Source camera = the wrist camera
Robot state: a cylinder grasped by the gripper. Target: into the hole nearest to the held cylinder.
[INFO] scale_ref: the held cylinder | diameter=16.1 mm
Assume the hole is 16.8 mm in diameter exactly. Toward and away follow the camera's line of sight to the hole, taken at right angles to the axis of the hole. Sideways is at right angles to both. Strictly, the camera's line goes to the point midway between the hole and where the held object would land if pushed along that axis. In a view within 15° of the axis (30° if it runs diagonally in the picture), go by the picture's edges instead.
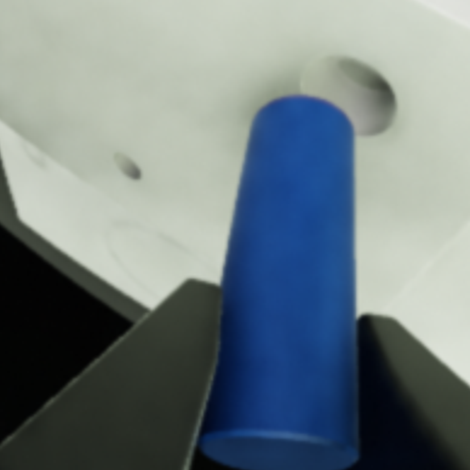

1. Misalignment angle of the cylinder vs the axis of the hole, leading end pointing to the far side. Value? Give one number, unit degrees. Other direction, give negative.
10
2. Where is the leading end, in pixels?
(302,134)
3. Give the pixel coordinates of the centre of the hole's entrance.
(347,98)
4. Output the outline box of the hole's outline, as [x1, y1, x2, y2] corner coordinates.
[301, 57, 395, 136]
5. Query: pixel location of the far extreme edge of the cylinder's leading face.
(285,167)
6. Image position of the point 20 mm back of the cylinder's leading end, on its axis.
(292,238)
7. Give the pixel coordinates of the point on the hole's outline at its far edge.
(329,127)
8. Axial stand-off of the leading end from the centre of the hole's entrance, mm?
11.3 mm
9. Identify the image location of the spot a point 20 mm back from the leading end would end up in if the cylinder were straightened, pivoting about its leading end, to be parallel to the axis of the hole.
(242,231)
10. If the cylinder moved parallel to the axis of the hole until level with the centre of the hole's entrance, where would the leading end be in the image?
(329,90)
